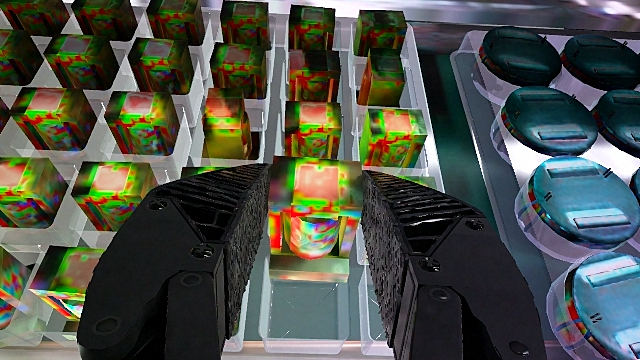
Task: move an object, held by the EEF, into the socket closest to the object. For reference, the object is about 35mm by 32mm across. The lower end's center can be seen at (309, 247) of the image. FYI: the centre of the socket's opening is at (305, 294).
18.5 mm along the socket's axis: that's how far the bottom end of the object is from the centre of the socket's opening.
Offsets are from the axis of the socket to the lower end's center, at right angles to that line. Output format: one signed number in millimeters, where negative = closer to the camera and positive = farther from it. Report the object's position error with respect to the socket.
15
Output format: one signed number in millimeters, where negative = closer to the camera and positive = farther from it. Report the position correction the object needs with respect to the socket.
-15
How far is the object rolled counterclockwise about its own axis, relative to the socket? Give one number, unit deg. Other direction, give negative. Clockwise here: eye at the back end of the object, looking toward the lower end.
-1
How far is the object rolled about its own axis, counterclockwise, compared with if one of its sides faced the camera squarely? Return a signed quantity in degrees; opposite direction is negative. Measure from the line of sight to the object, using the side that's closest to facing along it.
3
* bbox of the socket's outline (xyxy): [257, 252, 350, 340]
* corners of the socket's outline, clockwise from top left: (265, 252), (347, 255), (350, 340), (257, 338)
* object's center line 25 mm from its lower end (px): (312, 219)
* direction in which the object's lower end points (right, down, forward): [-0.07, 0.58, 0.81]
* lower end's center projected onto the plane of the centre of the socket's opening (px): (307, 264)
